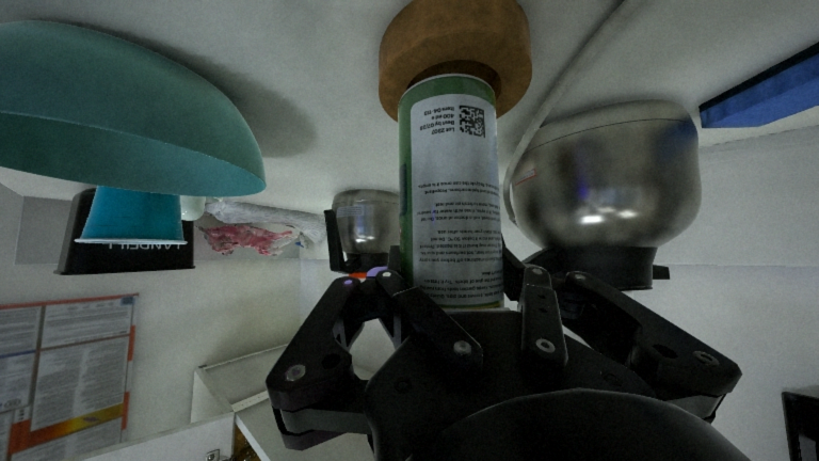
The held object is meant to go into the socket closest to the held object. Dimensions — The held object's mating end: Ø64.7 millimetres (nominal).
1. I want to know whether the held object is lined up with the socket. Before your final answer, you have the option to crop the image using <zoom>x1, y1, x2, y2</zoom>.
<zoom>250, 0, 700, 450</zoom>
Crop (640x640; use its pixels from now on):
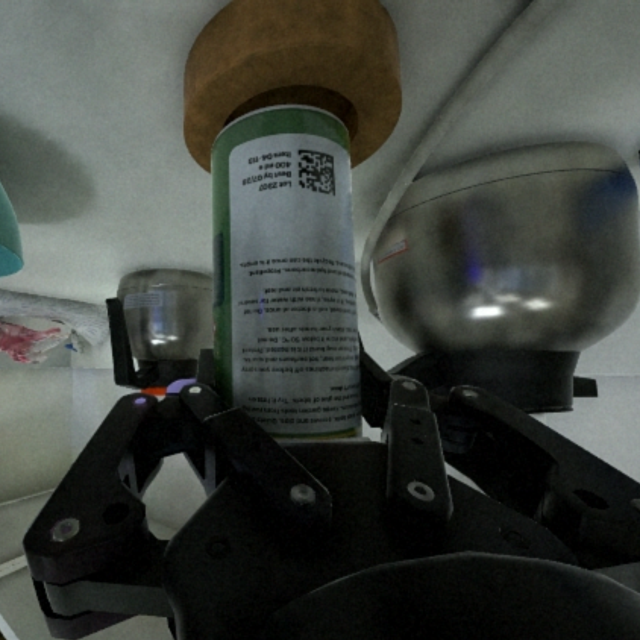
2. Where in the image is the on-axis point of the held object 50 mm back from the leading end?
[280, 252]
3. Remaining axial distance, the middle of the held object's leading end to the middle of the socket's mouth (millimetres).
7.6 mm
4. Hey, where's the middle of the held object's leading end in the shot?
[278, 150]
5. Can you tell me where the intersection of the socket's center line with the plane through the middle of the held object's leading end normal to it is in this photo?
[287, 153]
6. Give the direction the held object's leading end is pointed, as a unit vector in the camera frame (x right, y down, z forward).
[-0.01, -1.00, 0.08]
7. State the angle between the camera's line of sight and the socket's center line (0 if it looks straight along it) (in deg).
56°
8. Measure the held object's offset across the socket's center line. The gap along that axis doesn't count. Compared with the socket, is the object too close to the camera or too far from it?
Too close
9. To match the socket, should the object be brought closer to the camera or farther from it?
Farther
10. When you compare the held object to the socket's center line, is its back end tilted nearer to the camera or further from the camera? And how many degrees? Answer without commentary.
Further, 1°
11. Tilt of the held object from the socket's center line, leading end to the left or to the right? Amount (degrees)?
0°
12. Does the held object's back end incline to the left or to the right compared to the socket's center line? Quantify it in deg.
0°
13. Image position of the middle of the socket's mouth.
[286, 139]
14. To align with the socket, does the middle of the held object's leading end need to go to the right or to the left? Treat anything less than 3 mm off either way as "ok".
Right
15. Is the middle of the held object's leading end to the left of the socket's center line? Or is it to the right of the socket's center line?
Left
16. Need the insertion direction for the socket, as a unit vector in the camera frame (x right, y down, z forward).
[-0.01, -1.00, 0.09]
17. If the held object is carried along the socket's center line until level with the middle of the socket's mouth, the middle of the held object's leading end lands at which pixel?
[277, 135]
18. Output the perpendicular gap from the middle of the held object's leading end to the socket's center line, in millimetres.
5.5 mm
